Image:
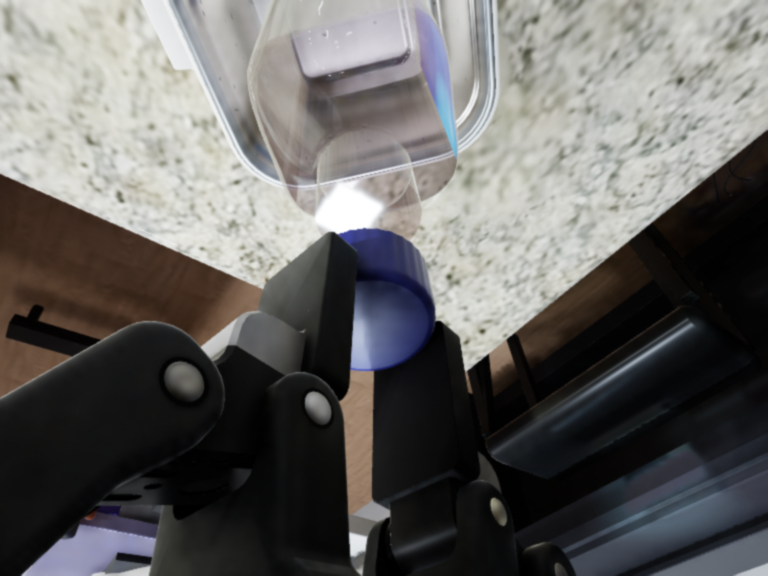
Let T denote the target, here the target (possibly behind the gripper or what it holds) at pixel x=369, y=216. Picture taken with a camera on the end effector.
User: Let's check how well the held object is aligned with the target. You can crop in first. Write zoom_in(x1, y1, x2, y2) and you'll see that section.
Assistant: zoom_in(220, 130, 510, 420)
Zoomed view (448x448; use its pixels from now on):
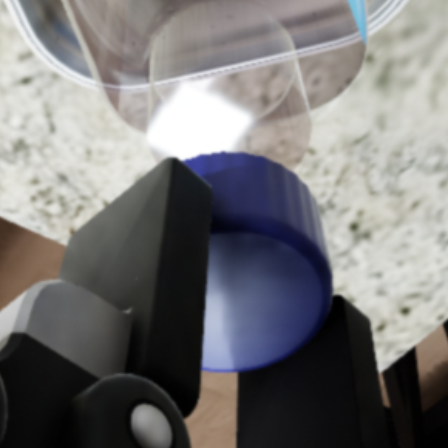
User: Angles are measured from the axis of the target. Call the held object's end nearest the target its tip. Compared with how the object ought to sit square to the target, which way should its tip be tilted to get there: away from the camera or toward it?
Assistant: Toward it
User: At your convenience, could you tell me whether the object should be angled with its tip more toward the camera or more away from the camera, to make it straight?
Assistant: Toward
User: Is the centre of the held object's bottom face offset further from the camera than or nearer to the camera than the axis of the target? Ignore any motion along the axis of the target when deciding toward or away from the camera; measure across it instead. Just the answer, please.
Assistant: Further
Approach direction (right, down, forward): [-0.08, -0.67, 0.74]
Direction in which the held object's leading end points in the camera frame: [-0.08, -0.61, 0.79]
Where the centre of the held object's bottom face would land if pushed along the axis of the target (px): [222, 201]
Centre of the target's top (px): [230, 134]
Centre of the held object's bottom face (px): [225, 235]
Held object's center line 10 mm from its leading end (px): [228, 275]
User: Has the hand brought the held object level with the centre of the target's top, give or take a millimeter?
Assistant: No
